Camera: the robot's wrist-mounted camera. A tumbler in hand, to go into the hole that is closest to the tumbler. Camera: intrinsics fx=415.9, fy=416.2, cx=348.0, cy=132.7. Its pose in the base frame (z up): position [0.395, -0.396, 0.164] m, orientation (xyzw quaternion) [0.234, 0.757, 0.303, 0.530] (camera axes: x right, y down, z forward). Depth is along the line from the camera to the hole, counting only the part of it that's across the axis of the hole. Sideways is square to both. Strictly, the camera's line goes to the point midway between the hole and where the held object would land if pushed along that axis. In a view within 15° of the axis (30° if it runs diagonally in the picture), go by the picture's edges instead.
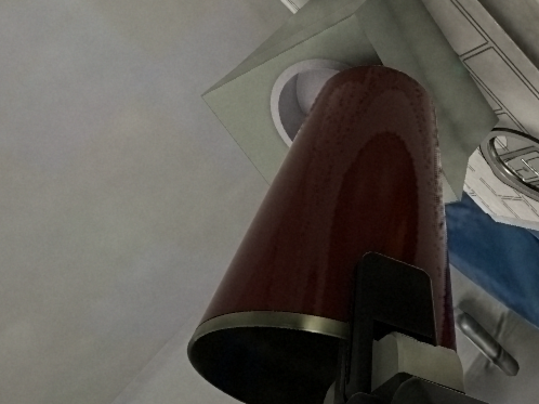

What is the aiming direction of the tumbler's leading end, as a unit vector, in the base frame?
[0.62, -0.19, -0.76]
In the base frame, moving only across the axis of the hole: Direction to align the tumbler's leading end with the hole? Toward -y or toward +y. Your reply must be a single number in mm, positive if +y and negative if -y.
-10.5
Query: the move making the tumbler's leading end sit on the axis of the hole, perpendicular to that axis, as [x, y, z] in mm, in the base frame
[26.0, -10.5, 19.4]
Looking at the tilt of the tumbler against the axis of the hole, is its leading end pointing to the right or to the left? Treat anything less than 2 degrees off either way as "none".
Left
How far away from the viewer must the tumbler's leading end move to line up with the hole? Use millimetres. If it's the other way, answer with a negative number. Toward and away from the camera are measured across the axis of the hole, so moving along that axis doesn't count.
27.5
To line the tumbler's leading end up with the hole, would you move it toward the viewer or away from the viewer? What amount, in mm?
Away, 27.5 mm
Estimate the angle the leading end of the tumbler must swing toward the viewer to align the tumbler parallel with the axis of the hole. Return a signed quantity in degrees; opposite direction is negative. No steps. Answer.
-1
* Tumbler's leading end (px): (374, 115)
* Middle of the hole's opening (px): (331, 121)
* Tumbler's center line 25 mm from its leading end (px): (368, 144)
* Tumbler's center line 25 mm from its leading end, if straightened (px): (361, 140)
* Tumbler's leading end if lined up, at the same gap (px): (326, 128)
